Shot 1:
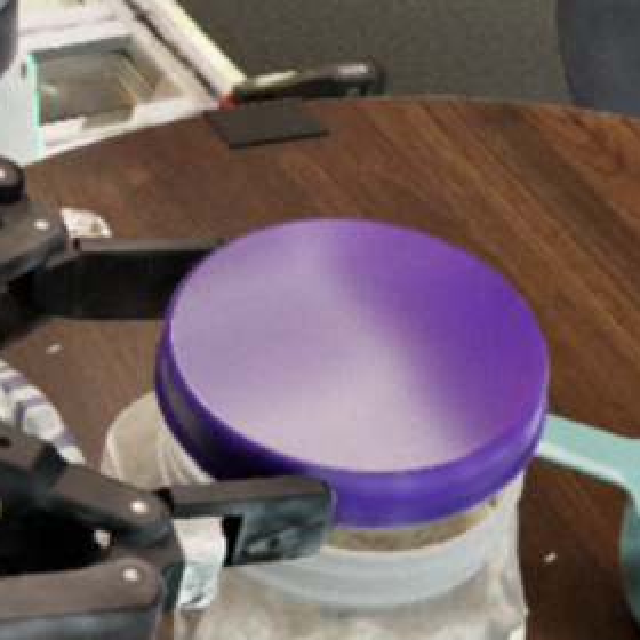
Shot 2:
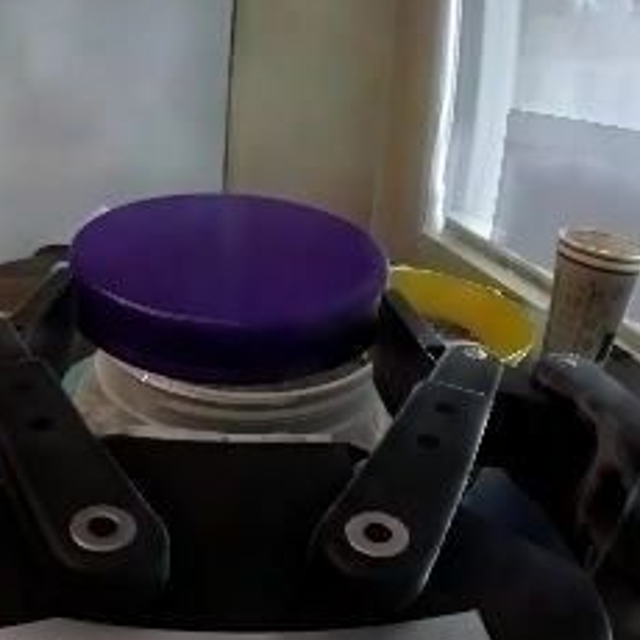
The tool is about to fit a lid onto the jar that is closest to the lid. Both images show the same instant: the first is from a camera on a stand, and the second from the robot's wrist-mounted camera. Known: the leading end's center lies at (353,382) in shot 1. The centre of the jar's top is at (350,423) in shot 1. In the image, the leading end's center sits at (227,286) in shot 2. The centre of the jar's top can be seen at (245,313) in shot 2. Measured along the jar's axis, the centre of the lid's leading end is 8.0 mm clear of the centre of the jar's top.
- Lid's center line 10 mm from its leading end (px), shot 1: (357,352)
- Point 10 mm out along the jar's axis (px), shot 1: (358,393)
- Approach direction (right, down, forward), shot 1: [-0.24, 0.64, 0.73]
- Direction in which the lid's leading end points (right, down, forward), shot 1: [-0.15, 0.63, 0.76]
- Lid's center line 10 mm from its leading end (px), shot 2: (229,255)
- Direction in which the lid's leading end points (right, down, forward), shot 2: [-0.06, 0.94, 0.33]
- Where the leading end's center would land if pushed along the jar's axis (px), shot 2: (226,311)
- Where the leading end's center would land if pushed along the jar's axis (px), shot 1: (347,406)
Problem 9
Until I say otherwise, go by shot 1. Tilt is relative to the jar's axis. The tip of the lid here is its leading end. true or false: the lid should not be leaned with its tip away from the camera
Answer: true
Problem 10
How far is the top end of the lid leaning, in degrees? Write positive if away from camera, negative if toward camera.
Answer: -2°
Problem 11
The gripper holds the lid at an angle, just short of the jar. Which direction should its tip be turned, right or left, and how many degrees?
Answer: Left, 5 degrees
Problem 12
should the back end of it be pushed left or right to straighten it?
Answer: right
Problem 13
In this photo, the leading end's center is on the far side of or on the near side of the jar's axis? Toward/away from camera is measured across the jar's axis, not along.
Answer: Far side
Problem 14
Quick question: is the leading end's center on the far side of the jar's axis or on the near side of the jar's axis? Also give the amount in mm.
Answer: Far side, 5.5 mm
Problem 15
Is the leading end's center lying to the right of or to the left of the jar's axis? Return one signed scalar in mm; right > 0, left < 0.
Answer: -1.8
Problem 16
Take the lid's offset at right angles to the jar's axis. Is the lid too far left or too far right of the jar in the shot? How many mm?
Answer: Left, 1.8 mm
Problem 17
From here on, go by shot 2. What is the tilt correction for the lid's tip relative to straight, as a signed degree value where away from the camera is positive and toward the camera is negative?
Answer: -6°
